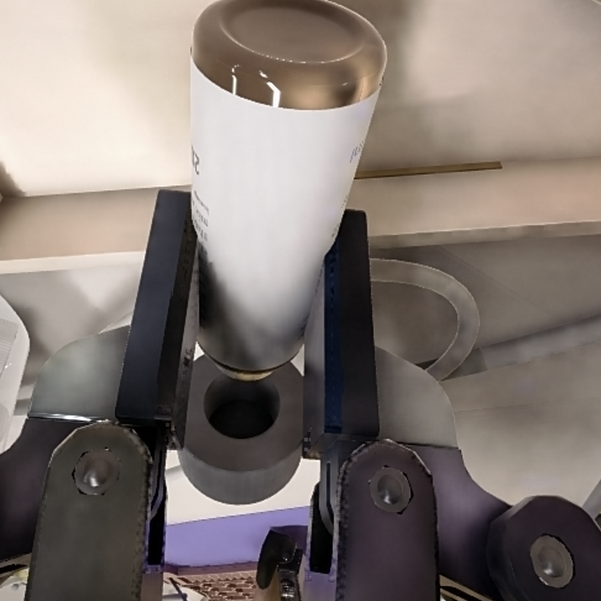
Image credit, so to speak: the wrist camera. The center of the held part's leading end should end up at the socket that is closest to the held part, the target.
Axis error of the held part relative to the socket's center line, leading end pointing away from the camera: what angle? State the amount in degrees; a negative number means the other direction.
1
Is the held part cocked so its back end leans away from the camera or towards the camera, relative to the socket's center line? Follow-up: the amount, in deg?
Towards, 1°
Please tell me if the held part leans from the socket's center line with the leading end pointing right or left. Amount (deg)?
Left, 3°
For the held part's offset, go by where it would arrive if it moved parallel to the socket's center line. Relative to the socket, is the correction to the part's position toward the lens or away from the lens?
Away from the lens
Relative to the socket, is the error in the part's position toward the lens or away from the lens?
Toward the lens
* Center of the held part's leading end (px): (246, 348)
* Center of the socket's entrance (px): (242, 402)
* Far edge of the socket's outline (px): (243, 368)
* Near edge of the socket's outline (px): (240, 439)
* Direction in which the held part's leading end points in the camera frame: [-0.11, 0.65, 0.75]
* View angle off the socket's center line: 28°
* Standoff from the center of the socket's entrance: 61.7 mm
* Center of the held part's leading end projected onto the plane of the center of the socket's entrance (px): (241, 458)
